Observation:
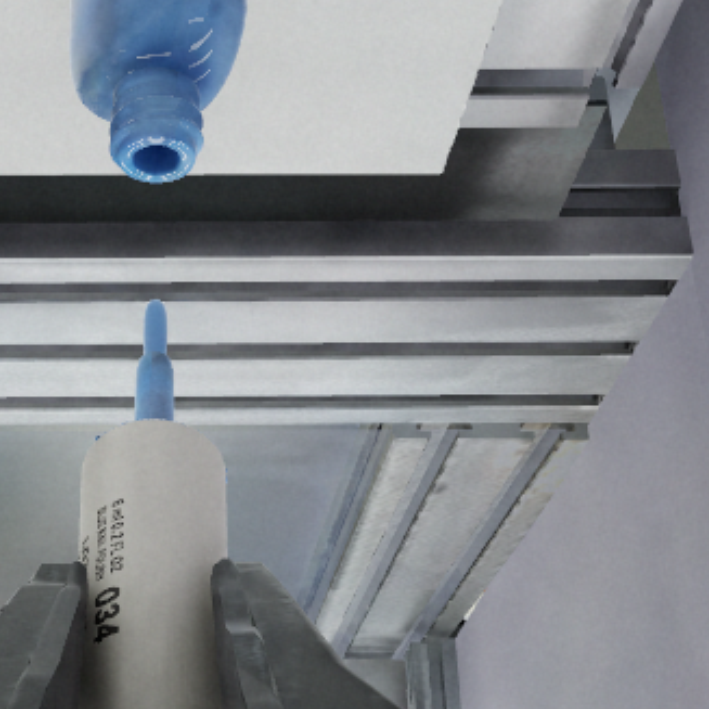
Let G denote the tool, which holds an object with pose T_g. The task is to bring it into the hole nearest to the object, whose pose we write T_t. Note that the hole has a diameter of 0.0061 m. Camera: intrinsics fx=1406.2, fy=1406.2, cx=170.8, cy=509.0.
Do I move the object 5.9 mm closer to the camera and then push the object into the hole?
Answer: Not yet. Tilt the object's rear end 25.0 degrees farther from the camera, pivoting on its leading end. Then make that move, and slide it straight in.
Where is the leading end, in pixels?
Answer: (155, 303)
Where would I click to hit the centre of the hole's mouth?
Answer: (156, 160)
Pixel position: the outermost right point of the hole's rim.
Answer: (179, 160)
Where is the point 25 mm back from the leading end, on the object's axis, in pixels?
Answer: (154, 422)
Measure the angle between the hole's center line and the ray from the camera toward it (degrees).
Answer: 54.2
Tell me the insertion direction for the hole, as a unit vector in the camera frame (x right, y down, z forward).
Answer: [0.00, -0.93, 0.37]
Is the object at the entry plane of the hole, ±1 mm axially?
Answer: no
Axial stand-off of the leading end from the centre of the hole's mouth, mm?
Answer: 18.5 mm
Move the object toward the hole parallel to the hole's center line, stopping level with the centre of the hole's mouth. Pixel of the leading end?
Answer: (155, 186)
